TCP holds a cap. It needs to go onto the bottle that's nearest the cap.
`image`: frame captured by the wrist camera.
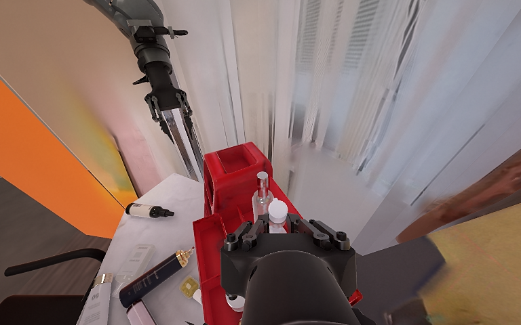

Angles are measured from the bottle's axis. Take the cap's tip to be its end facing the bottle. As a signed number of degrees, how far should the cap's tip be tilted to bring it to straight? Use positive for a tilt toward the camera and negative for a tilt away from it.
+15.4°
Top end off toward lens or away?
toward
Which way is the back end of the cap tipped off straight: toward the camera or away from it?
The back end is tipped toward the camera.
